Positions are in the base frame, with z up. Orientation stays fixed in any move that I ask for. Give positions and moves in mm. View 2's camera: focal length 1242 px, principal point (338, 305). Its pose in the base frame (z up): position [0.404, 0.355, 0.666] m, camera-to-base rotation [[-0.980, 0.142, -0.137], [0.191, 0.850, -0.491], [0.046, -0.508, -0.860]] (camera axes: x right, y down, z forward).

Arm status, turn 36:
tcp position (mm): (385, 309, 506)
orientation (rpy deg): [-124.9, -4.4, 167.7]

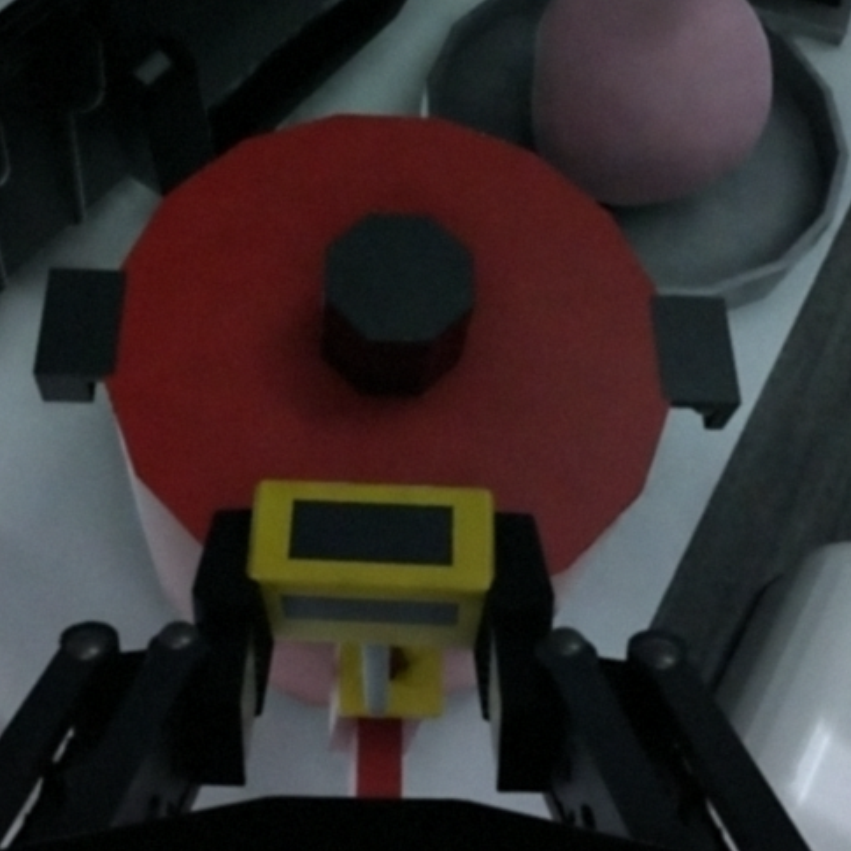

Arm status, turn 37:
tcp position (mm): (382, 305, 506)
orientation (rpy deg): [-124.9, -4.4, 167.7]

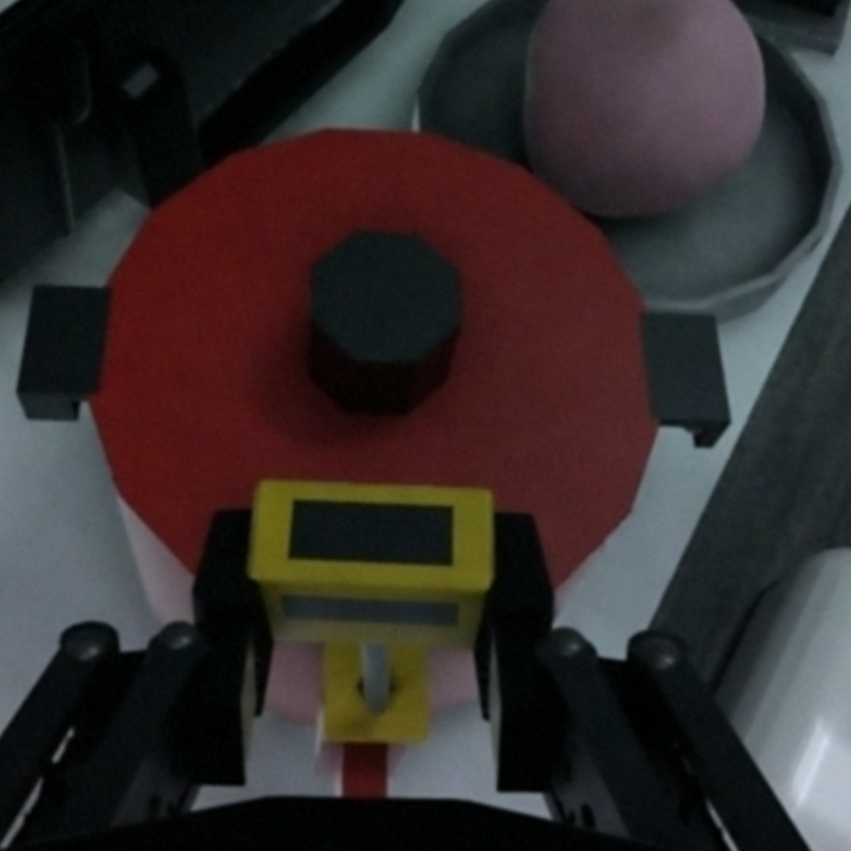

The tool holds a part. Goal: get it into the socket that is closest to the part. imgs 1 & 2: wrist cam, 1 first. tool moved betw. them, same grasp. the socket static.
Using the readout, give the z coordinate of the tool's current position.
506 mm
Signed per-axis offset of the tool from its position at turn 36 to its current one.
(-3, -4, 0)
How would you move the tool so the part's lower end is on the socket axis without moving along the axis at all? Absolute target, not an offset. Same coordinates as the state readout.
(381, 300, 506)
